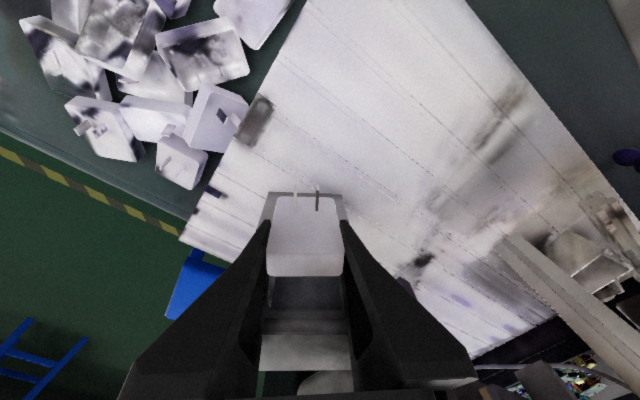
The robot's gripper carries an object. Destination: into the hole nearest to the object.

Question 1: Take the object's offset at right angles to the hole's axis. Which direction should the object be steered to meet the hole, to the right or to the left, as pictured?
It should be steered to the right.

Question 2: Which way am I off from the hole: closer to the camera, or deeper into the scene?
Deeper into the scene.
